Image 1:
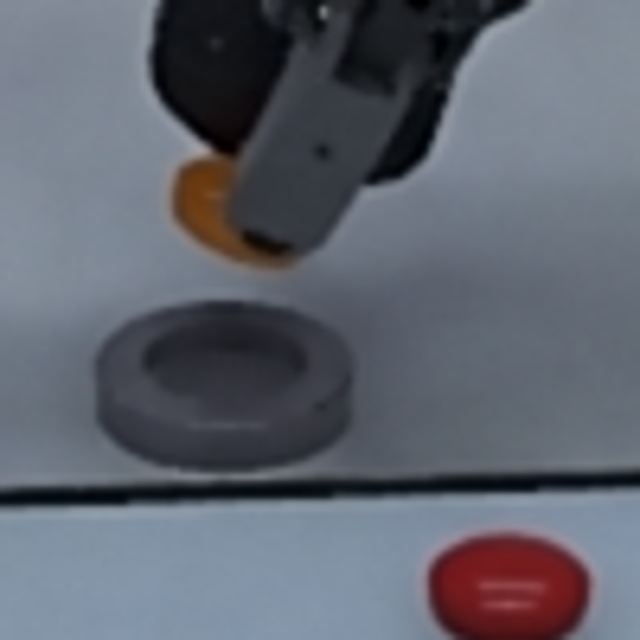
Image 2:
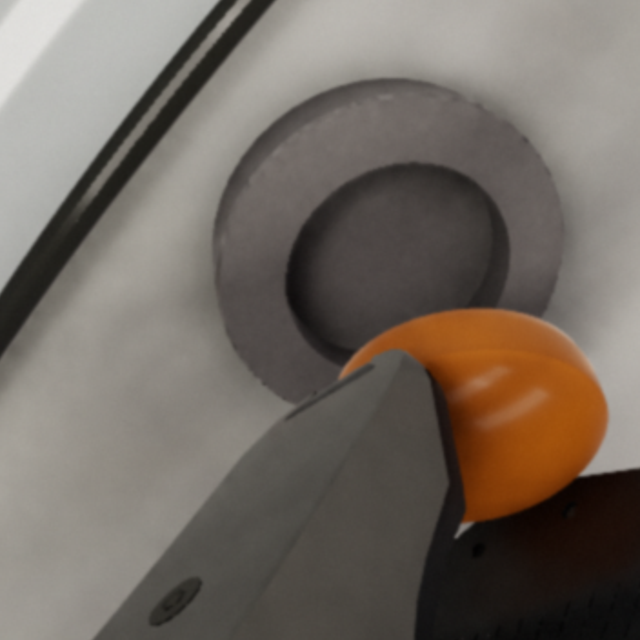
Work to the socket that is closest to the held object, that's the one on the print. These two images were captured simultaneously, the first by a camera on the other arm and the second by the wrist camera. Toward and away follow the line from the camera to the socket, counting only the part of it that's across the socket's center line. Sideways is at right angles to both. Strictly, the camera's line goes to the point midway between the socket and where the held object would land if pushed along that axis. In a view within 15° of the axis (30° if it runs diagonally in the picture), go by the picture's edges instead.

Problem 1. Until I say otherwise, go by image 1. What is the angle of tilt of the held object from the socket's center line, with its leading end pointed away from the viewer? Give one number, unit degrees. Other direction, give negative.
-1
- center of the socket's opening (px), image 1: (224, 360)
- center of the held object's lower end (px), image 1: (237, 229)
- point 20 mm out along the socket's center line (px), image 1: (225, 269)
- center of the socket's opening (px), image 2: (402, 275)
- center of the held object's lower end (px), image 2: (462, 400)
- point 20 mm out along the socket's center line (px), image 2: (451, 347)
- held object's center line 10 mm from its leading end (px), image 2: (472, 475)
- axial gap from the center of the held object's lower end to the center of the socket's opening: 28.5 mm
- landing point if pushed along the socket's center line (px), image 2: (390, 286)
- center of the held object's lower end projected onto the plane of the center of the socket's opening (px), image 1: (236, 361)
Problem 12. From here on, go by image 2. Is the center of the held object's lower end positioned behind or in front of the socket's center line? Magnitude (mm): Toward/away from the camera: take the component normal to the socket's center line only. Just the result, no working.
behind, 0.4 mm
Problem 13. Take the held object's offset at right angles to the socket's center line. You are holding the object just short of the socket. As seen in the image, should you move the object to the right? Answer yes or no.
Yes
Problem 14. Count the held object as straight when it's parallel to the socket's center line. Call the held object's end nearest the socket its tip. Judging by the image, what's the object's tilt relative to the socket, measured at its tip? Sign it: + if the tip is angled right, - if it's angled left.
19°
